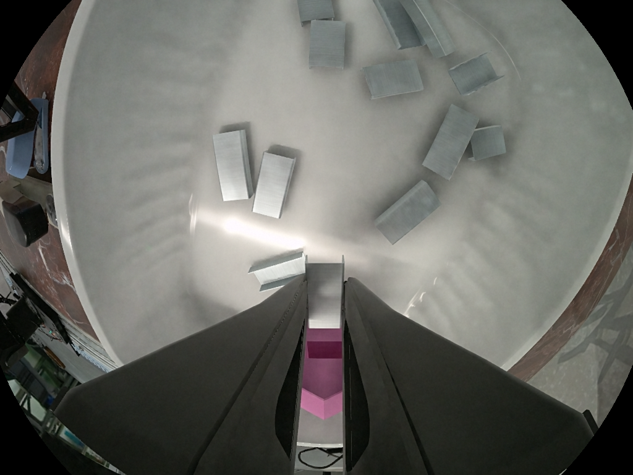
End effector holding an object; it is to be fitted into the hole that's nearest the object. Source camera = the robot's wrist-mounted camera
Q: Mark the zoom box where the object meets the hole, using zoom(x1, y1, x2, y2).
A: zoom(270, 250, 410, 390)
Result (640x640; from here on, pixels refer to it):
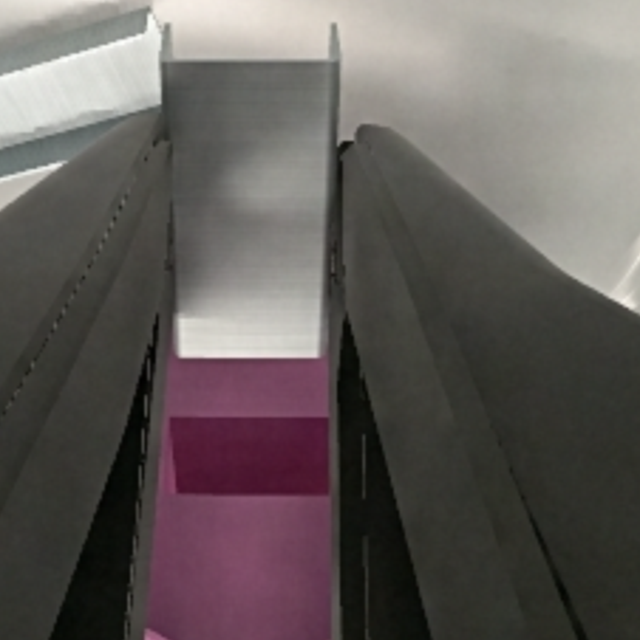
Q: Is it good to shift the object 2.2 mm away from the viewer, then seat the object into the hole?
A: Not yet. That move goes the wrong way. Tilt the object's rear end 5° toward the viewer, pivoting on its leading end. Shift the object 2.2 mm toward the viewer. Then push it straight in.
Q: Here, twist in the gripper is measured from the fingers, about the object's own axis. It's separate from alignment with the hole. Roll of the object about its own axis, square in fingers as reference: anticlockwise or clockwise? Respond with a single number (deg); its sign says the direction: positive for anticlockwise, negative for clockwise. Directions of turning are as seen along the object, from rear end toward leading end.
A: 1
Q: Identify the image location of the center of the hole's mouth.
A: (251, 455)
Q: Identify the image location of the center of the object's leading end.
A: (250, 334)
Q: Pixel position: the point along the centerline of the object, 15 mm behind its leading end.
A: (250, 196)
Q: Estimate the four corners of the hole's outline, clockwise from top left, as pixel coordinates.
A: (168, 416), (335, 416), (339, 494), (161, 493)
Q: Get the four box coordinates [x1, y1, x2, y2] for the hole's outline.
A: [161, 416, 339, 494]
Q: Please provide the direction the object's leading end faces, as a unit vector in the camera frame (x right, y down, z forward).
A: [0.02, 0.93, 0.38]
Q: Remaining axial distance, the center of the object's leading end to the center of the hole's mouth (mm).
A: 15.4 mm
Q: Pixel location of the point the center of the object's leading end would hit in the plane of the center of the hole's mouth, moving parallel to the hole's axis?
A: (251, 437)
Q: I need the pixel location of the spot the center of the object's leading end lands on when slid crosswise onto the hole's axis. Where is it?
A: (250, 352)
